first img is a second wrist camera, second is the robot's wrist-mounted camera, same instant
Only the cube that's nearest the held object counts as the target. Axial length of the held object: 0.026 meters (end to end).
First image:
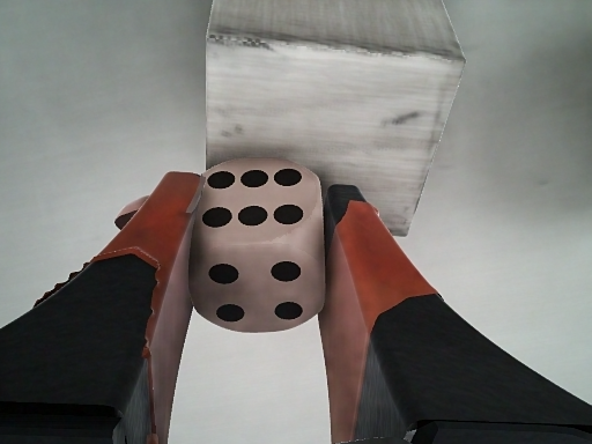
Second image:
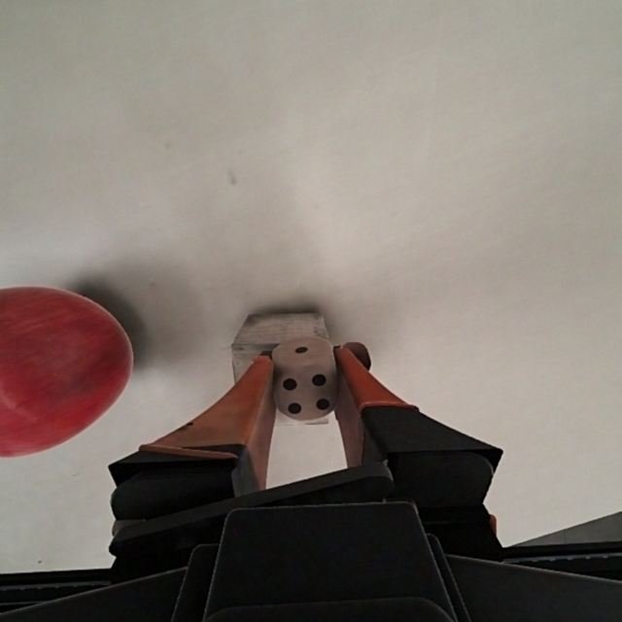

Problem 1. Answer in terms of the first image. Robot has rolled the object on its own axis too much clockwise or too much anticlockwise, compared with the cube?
anticlockwise

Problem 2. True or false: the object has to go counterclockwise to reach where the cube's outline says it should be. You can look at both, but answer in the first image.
False.

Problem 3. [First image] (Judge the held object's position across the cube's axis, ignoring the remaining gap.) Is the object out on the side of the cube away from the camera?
Yes

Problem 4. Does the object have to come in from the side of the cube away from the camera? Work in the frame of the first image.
Yes

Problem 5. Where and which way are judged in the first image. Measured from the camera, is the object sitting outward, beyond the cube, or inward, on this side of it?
Outward

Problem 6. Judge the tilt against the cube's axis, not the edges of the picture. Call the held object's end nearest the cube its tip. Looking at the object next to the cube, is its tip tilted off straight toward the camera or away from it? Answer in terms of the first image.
Its tip is tilted off away from the camera.

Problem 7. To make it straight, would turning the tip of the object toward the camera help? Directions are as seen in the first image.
Yes

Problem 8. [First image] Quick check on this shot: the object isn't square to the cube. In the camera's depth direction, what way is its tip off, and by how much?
Away from the camera, 2°

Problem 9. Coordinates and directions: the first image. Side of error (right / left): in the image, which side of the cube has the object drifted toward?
Left

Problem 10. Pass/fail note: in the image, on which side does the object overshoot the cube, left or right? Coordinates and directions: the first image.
Left
